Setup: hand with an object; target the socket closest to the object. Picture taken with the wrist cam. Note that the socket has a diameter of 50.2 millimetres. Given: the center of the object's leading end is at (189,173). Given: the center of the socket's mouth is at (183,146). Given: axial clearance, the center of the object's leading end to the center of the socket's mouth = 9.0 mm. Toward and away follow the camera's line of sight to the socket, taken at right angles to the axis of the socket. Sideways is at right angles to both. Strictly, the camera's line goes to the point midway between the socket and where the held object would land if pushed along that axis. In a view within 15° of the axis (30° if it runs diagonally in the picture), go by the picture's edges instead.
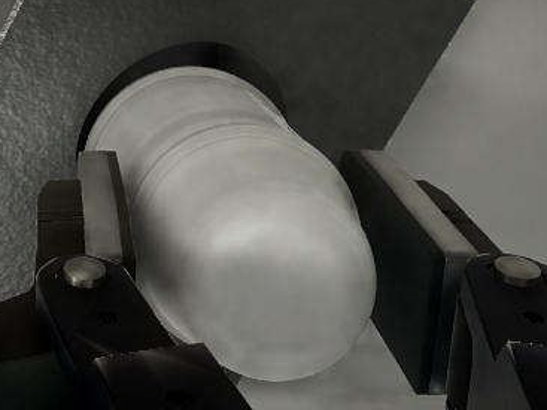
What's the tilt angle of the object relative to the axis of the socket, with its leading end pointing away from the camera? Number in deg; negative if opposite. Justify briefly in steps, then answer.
If it were straight, the object would be seen about 39° from end-on
It's seen about 16° from end-on
Its tail end leans 39 - 16 = 23° nearer to the camera, so its leading end points further from the camera
Answer: 23

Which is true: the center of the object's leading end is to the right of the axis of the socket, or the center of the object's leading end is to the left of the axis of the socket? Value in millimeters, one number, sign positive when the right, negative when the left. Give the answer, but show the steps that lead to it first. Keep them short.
Leading end at (189,173), socket at (183,146)
Gap along the axis ≈ 9.0 mm
Pushed straight in, it lands at (172,152)
Its miss has a component of 12.3 px to the left
Scale that way ≈ 4.53 px/mm
Offset = 12.3 / 4.53 = 2.7 mm
Answer: -2.7

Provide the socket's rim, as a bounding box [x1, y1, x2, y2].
[75, 41, 287, 244]

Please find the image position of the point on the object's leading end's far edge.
(256,256)

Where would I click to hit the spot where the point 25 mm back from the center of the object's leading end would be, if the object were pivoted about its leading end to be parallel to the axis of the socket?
(243,241)

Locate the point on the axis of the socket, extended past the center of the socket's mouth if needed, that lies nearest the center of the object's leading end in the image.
(201,167)
